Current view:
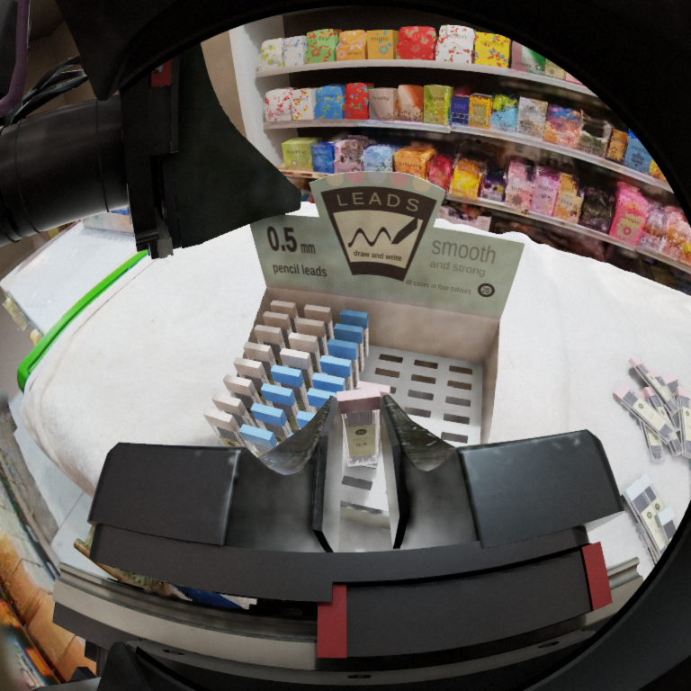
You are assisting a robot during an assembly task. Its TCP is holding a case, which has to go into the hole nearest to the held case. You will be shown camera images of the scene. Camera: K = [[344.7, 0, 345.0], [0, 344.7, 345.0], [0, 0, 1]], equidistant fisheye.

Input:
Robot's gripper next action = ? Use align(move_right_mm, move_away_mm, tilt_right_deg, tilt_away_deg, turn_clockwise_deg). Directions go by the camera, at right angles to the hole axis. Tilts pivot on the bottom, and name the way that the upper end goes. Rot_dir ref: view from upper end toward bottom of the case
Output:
align(0.5, 0.1, 0, 2, 21)
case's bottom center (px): [362, 461]
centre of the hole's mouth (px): [363, 461]
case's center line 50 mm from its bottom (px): [359, 421]
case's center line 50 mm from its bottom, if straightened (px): [360, 418]
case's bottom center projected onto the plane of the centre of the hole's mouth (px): [362, 462]
